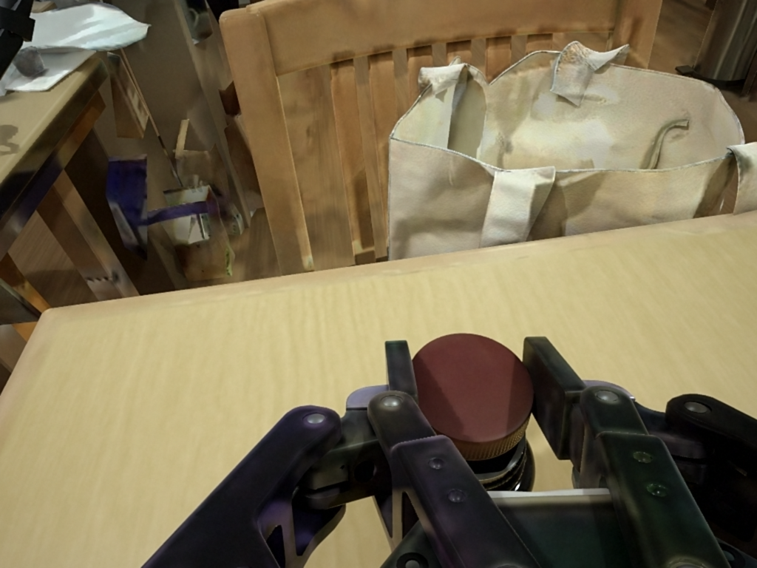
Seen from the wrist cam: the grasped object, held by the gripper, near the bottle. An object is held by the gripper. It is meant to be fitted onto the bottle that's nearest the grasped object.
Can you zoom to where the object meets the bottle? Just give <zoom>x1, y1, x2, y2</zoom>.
<zoom>340, 328, 580, 568</zoom>
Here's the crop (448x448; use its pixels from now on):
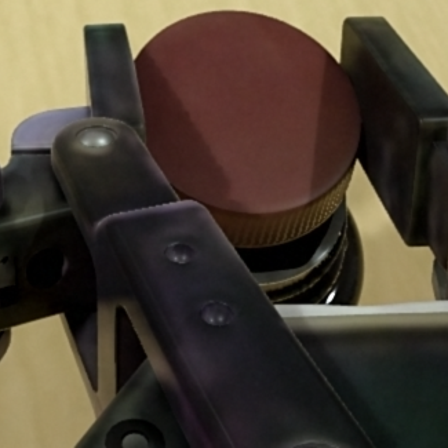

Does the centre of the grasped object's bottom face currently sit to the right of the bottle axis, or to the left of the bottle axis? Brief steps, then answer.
Lower end at (233, 135), bottle at (245, 187)
Gap along the axis ≈ 6.8 mm
Pushed straight on, it lands at (232, 155)
Its miss has a component of 15.4 px to the left
Scale that way ≈ 5.65 px/mm
Offset = 15.4 / 5.65 = 2.7 mm
So: left

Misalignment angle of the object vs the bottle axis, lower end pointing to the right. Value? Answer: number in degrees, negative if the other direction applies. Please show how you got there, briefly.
Lower end at (233, 135)
10 mm back along its center line: (241, 104)
If it were straight, that would be at (236, 102)
The difference has a component of 4.9 px to the right
At about 5.98 px/mm, that's 4.9 / 5.98 = 0.8 mm
Its rear end leans asin(0.8 / 10) = 5° that way, so its lower end points to the left
So: -5

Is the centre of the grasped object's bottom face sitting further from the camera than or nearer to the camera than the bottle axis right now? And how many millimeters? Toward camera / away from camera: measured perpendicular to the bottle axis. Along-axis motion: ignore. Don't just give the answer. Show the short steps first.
Lower end at (233, 135), bottle at (245, 187)
Gap along the axis ≈ 6.8 mm
Pushed straight on, it lands at (232, 155)
Its miss has a component of 30.1 px further from the camera
Scale that way ≈ 4.92 px/mm
Offset = 30.1 / 4.92 = 6.1 mm
So: further, 6.1 mm
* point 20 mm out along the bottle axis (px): (251, 124)
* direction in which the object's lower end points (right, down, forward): [0.01, 0.69, 0.73]
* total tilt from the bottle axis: 5°
